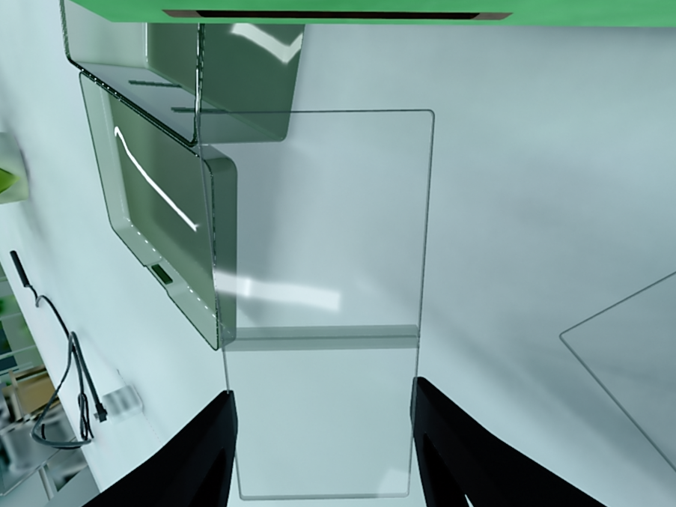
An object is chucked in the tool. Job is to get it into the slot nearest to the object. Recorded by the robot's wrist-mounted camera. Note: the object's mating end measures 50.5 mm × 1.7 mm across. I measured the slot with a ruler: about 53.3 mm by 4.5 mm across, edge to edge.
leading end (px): [315, 110]
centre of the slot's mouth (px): [338, 15]
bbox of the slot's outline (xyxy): [196, 10, 480, 19]
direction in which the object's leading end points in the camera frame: [-0.01, -0.95, -0.32]
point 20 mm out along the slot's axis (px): [337, 125]
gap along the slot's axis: 17 mm
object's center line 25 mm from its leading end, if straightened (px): [316, 226]
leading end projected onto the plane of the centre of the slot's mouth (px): [314, 17]
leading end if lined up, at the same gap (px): [337, 110]

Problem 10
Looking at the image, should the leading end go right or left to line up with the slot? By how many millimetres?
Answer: 5 mm right

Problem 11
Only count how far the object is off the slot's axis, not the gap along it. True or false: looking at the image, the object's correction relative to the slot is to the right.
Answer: True

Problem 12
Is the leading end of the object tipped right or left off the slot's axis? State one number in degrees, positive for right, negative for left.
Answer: -1
